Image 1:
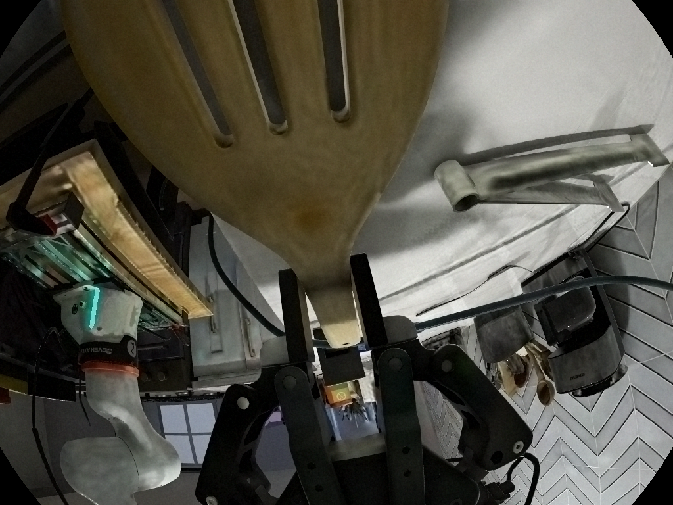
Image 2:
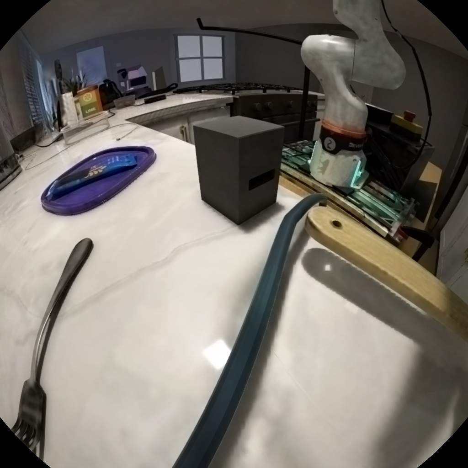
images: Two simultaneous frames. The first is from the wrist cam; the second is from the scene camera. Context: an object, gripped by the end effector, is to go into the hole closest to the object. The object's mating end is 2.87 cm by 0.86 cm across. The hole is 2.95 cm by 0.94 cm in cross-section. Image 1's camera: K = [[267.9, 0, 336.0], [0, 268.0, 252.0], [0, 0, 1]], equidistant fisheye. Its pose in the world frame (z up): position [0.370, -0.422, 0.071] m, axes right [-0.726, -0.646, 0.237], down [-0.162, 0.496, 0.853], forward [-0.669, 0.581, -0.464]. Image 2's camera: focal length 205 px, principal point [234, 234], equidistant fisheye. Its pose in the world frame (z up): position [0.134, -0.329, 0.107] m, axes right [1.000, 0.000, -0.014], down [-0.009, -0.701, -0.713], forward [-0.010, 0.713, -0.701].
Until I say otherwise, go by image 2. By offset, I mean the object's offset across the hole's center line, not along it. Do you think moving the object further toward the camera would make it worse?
Yes
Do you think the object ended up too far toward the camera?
Yes
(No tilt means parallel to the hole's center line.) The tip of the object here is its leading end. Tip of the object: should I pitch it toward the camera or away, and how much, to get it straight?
Away, 4°
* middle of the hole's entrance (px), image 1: [337, 351]
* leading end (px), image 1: [345, 342]
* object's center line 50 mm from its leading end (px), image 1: [342, 332]
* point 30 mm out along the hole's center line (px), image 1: [336, 348]
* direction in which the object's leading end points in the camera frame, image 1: [0.09, 0.49, 0.87]
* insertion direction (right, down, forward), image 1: [0.01, 0.48, 0.88]
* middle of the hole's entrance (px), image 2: [262, 179]
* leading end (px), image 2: [308, 214]
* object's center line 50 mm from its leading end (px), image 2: [378, 257]
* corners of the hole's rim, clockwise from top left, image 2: [248, 180], [275, 168], [274, 178], [248, 191]
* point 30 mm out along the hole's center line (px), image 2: [295, 196]
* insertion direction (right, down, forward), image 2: [-0.67, -0.51, 0.53]
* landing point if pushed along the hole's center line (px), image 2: [254, 184]
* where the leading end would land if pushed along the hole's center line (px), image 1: [344, 349]
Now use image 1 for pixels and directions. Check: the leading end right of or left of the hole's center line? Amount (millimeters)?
right, 8.9 mm
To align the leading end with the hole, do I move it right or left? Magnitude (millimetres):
left, 8.9 mm
